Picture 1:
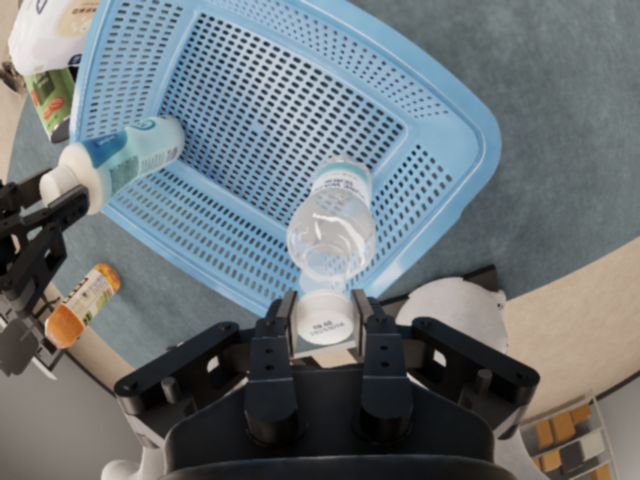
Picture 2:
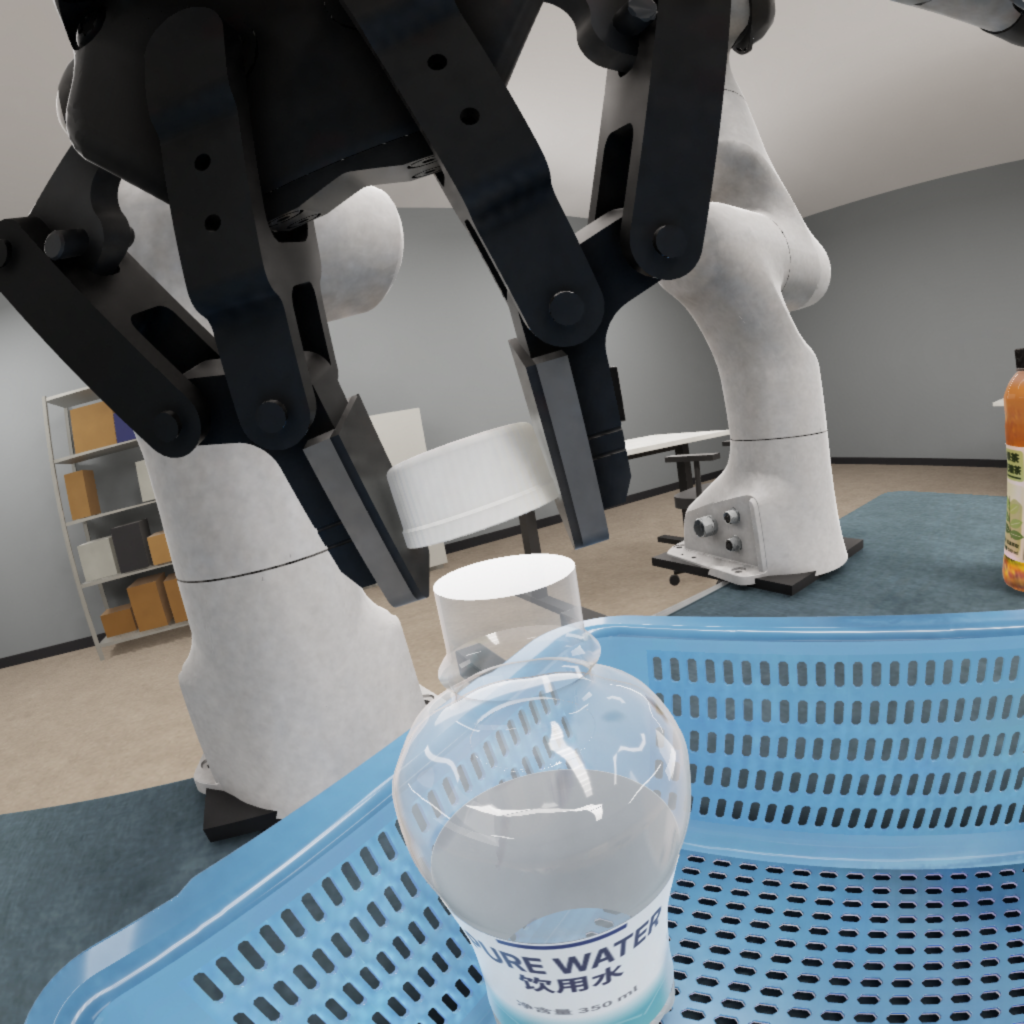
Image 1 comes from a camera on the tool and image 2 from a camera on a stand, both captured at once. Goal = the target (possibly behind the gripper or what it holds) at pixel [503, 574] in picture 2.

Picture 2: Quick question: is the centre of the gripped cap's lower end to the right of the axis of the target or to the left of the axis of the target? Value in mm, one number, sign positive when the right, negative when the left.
-2
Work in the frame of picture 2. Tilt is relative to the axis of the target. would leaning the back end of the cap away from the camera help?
no
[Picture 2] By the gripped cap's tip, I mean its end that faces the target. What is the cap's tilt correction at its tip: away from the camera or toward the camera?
The tip needs 4° away from the camera.
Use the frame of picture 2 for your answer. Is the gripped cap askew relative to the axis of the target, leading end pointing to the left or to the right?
Right
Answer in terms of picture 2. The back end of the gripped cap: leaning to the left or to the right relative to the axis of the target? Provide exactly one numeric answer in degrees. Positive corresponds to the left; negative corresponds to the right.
9
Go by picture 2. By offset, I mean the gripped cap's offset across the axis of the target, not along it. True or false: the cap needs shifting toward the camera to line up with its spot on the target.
True
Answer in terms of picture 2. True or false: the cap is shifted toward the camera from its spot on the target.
False
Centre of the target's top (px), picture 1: (321, 283)
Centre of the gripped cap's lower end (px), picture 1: (324, 308)
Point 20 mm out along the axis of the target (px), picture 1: (315, 310)
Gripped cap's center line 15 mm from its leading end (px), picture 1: (325, 330)
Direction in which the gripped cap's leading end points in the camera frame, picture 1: [-0.02, -0.58, 0.81]
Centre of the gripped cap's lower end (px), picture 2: (483, 520)
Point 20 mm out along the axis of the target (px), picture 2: (483, 459)
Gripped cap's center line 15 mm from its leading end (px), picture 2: (457, 445)
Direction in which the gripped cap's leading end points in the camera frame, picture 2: [0.32, 0.94, 0.10]
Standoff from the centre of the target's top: 8 mm
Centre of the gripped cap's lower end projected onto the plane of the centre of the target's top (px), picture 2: (490, 561)
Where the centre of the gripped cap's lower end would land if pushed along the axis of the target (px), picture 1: (326, 297)
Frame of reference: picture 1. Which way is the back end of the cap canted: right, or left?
It's canted right.
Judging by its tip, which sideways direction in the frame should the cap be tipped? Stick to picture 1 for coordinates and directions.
Right
